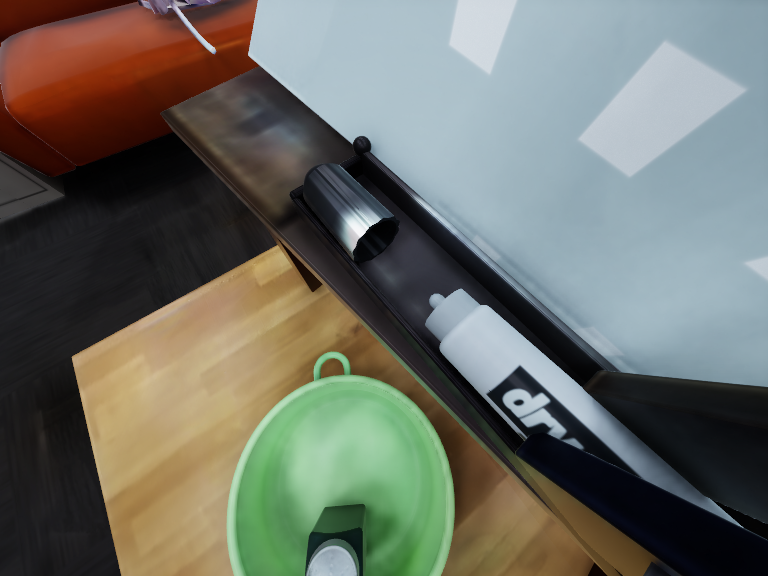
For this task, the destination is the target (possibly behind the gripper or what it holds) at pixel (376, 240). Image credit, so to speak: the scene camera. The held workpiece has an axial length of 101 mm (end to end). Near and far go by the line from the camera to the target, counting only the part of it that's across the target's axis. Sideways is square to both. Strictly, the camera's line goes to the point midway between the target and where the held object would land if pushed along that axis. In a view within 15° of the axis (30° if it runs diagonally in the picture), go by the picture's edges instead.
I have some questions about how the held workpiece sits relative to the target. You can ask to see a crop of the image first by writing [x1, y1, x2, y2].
[290, 160, 620, 490]
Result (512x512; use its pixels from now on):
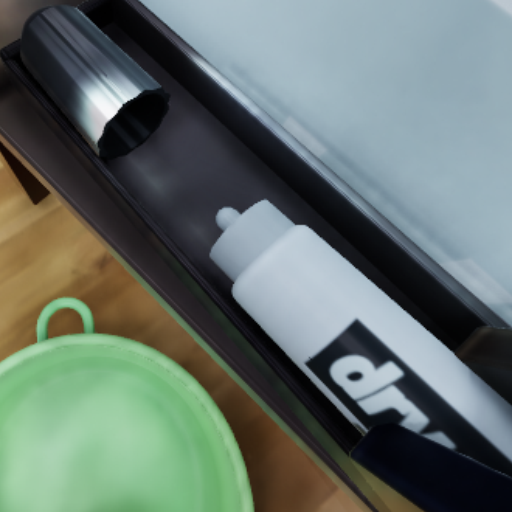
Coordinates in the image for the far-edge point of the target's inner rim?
(146, 137)
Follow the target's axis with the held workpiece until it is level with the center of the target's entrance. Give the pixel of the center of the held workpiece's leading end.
(139, 126)
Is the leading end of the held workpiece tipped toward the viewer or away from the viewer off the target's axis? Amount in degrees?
Away, 6 degrees
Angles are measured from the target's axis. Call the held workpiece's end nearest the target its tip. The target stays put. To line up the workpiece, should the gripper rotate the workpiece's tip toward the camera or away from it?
Rotate the tip 6° toward the camera.
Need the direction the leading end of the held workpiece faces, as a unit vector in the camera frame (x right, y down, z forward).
[-0.63, -0.66, 0.41]
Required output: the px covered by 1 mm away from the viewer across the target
2.3
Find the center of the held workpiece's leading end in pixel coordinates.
(219, 210)
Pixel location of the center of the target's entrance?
(134, 125)
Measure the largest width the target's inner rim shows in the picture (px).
80 px
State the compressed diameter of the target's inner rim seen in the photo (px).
36 px
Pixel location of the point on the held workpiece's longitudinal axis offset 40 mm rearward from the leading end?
(414, 397)
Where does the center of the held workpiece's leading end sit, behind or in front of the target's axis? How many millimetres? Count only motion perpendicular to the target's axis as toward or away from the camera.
Behind, 1.6 mm
